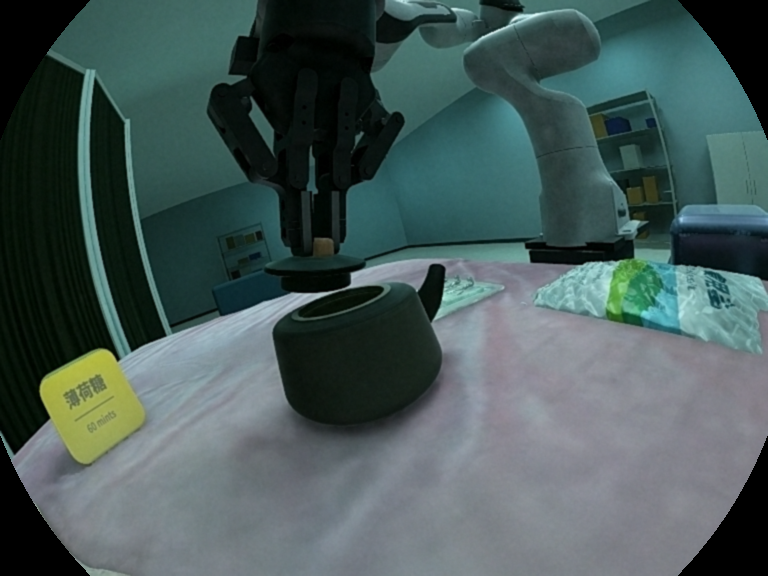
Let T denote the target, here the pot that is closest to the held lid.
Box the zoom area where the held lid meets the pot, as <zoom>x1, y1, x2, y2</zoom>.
<zoom>220, 160, 450, 390</zoom>
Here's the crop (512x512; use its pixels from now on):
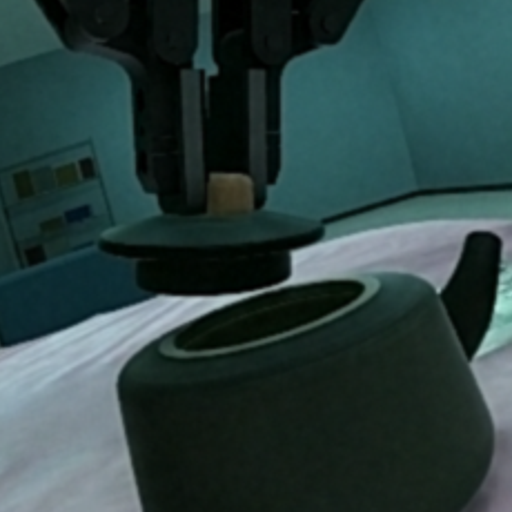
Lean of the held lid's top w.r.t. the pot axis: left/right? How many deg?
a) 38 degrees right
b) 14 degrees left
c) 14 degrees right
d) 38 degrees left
c
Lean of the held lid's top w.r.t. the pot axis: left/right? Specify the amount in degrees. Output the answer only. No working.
14 degrees right
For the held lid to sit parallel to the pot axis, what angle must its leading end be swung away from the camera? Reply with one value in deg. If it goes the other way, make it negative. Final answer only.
-5
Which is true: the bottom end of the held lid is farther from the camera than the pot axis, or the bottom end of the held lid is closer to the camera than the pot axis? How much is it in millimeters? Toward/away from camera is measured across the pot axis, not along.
Hard to tell from this view: probably between 5.0 mm farther and 17.0 mm farther. A closer look or another angle would help.
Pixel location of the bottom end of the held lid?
(213, 277)
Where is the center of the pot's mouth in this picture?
(267, 311)
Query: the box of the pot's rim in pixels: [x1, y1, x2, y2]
[172, 279, 365, 350]
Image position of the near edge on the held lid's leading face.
(214, 296)
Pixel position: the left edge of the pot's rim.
(172, 341)
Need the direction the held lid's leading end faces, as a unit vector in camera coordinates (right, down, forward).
[0.00, 0.97, 0.23]
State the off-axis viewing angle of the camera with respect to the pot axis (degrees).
78
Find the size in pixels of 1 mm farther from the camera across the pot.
0.8
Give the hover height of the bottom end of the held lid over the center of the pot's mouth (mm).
11.0
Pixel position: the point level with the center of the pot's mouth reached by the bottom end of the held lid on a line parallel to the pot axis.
(225, 315)
